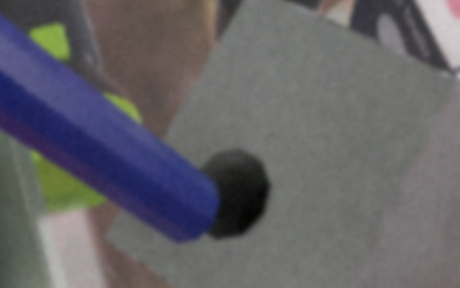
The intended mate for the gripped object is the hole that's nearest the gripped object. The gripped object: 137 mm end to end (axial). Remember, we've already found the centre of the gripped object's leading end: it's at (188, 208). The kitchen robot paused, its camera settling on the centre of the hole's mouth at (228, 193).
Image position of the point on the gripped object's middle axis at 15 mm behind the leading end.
(113, 155)

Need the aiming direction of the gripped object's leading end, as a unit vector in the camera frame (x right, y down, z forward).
[0.49, 0.55, 0.67]

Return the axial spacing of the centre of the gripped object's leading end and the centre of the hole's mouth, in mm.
16.6

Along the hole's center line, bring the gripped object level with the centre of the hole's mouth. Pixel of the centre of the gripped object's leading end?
(252, 245)

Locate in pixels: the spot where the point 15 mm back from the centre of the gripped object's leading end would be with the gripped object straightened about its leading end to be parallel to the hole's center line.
(119, 167)

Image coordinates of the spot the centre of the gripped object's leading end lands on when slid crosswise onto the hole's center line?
(164, 152)

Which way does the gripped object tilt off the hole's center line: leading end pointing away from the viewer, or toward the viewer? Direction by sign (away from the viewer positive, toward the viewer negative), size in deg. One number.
-6

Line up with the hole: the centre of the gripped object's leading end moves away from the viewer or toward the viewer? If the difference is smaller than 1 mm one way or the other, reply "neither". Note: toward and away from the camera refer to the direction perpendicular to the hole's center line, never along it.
Away

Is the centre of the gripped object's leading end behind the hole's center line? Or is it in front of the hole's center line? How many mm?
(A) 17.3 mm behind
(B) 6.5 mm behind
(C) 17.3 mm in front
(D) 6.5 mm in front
D

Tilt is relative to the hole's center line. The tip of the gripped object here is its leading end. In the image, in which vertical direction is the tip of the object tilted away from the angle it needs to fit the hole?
Down

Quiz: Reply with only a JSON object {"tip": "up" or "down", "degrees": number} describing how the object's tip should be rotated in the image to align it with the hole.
{"tip": "up", "degrees": 3}
